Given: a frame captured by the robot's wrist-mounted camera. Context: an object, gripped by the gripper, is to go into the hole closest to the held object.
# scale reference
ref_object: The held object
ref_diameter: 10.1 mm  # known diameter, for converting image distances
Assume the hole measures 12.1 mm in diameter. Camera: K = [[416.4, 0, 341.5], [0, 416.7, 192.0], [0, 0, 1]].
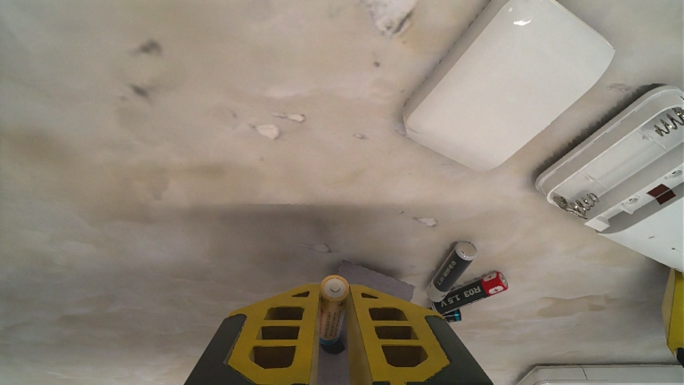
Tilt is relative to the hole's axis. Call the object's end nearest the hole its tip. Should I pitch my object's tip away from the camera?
No.
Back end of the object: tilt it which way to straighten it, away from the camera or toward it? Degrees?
Away from the camera, 3°
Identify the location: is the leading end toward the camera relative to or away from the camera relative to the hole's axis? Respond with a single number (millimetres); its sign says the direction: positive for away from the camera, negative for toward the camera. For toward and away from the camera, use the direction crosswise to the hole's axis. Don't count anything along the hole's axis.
0
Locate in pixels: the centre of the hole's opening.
(333, 340)
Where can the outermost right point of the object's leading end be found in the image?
(339, 335)
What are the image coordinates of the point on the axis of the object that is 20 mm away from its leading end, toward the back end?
(330, 314)
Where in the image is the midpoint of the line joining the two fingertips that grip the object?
(333, 295)
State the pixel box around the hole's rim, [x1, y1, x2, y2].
[319, 326, 347, 354]
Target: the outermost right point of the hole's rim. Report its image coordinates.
(347, 342)
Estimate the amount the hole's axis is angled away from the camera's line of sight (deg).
23
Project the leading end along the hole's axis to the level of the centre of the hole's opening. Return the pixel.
(326, 337)
